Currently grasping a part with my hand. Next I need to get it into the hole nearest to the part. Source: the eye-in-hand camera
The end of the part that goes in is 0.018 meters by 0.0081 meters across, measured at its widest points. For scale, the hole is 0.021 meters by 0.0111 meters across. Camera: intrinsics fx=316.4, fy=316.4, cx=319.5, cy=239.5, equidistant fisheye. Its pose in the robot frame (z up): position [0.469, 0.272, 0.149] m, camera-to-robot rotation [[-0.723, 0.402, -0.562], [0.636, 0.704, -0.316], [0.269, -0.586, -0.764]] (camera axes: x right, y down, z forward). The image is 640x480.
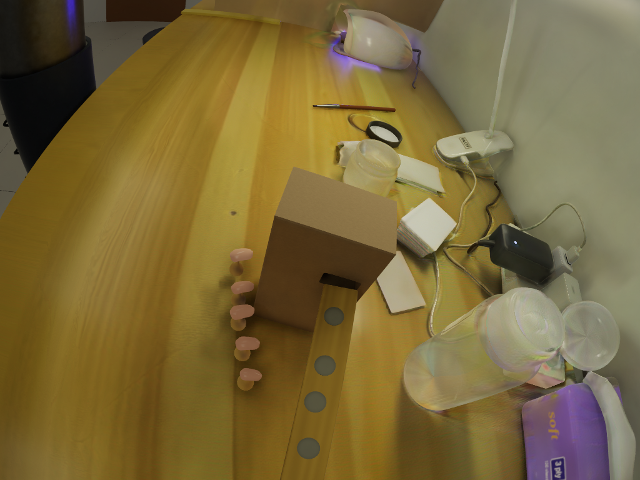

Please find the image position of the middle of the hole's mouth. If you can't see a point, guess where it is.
(340, 282)
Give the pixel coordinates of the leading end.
(340, 289)
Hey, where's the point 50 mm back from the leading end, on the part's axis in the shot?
(322, 383)
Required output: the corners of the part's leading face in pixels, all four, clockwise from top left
(324, 283), (358, 289), (356, 296), (323, 289)
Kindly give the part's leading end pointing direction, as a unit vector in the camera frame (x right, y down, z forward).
[0.19, -0.79, 0.58]
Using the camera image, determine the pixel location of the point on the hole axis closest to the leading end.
(338, 291)
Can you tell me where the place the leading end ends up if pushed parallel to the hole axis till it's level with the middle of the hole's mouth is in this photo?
(341, 281)
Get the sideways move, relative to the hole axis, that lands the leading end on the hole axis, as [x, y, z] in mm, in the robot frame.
[0.3, -0.4, -1.7]
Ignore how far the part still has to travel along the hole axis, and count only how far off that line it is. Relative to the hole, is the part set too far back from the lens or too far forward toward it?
Too far forward toward the lens, 2 mm.
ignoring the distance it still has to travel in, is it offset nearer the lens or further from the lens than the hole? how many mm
nearer the lens, 2 mm
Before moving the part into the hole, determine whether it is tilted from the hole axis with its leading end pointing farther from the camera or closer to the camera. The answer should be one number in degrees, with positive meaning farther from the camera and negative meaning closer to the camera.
-4
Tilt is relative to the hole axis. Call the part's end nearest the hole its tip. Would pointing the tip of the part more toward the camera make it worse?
Yes
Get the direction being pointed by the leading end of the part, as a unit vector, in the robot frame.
[-0.78, -0.62, 0.07]
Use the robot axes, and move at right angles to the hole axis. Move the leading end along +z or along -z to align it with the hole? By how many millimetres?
-z, 2 mm
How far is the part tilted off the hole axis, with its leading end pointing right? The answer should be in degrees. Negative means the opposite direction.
1
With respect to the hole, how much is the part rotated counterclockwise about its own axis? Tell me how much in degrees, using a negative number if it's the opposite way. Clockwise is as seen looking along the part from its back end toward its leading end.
12
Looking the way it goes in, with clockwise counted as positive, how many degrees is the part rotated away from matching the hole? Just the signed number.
-12
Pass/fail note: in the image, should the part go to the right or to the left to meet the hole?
To the left
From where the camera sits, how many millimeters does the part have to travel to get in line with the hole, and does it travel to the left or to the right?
1 mm, to the left
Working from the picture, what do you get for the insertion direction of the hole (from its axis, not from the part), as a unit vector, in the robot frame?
[-0.78, -0.62, 0.00]
